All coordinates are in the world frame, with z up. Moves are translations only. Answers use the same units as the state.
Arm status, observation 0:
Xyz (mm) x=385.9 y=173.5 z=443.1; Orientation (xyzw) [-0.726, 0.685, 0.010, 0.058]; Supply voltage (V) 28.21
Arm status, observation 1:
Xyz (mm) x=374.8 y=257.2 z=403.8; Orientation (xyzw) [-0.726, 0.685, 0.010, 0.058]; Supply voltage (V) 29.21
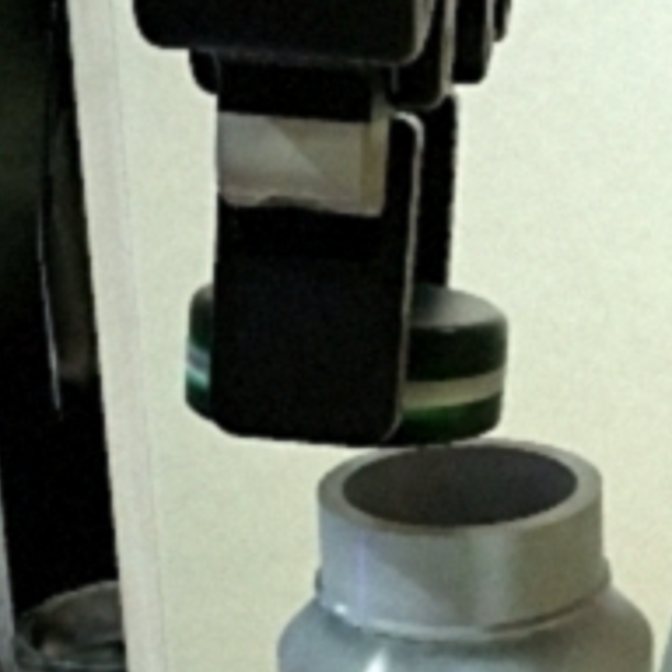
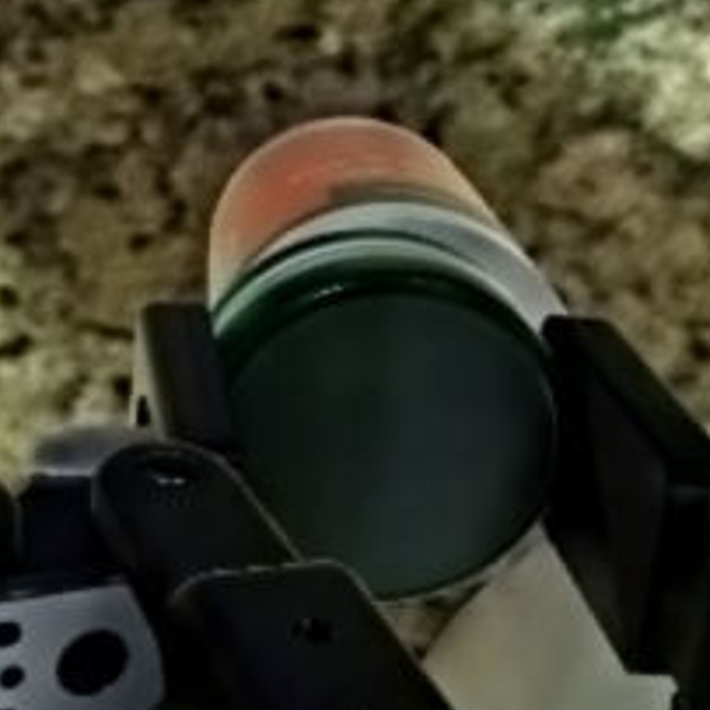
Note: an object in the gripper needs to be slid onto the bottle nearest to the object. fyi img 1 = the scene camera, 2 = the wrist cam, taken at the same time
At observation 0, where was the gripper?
x=385.9 y=173.5 z=443.1
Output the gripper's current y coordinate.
257.2 mm
